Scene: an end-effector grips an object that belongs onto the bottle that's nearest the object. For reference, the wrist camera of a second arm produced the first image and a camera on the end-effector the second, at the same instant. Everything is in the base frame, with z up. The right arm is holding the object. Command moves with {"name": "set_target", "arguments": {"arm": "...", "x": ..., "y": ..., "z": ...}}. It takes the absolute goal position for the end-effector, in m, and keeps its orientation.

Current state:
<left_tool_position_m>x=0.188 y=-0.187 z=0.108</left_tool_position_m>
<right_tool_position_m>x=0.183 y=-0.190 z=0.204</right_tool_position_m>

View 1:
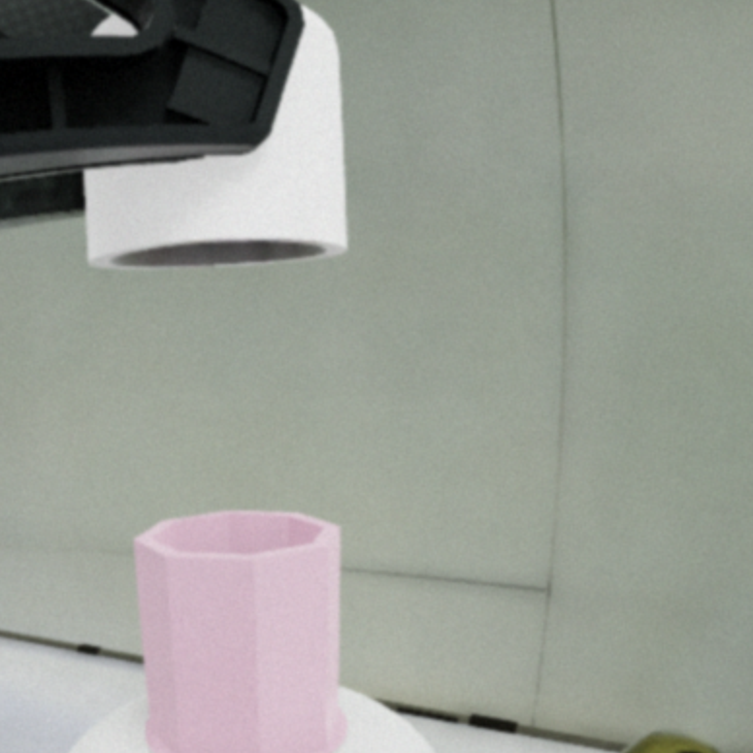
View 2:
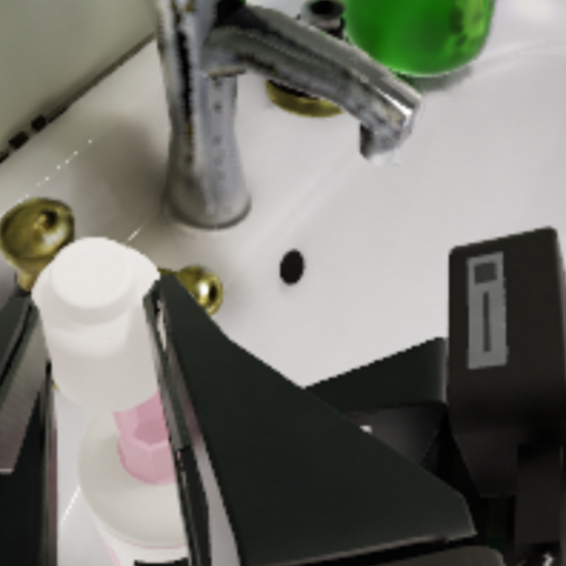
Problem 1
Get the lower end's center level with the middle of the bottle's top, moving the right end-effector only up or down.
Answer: {"name": "set_target", "arguments": {"arm": "right", "x": 0.183, "y": -0.190, "z": 0.179}}
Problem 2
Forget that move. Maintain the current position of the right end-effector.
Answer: {"name": "set_target", "arguments": {"arm": "right", "x": 0.183, "y": -0.190, "z": 0.204}}
